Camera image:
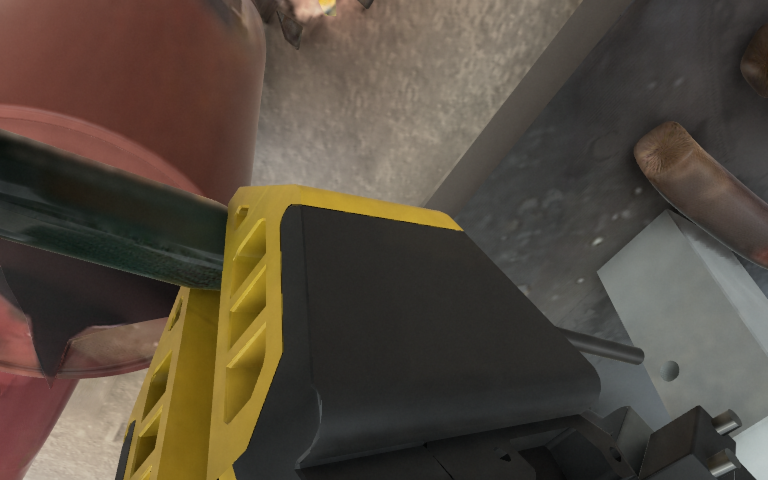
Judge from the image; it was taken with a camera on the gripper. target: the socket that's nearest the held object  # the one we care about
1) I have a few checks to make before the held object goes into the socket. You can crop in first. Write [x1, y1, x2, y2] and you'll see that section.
[560, 290, 710, 440]
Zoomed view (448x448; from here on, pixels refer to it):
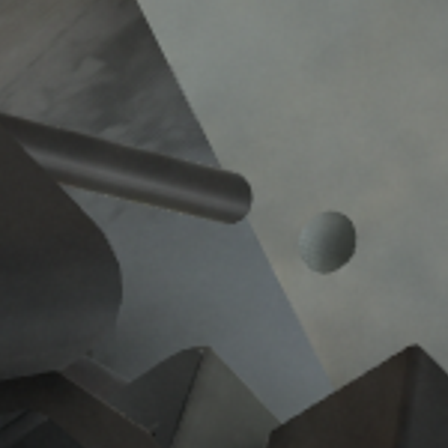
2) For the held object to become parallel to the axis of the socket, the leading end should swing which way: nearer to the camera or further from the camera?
nearer
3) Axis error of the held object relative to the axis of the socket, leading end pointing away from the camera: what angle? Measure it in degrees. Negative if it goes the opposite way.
2.1
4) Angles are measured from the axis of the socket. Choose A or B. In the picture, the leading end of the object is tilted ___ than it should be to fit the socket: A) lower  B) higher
B
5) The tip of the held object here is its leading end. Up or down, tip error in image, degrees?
Up 4.4°
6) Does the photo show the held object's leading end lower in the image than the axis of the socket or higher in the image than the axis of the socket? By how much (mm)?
0 mm
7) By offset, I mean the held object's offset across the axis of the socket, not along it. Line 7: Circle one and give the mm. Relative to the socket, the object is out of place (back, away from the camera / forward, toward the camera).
Back, away from the camera, 2 mm
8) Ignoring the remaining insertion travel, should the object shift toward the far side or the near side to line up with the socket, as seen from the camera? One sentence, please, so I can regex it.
It should shift toward the near side.
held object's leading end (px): (234, 199)
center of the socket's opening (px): (327, 242)
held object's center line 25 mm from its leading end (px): (44, 146)
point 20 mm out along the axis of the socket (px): (185, 184)
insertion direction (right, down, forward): [0.83, 0.35, 0.43]
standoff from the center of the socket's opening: 12 mm
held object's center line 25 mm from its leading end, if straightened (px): (44, 122)
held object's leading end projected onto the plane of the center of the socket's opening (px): (314, 232)
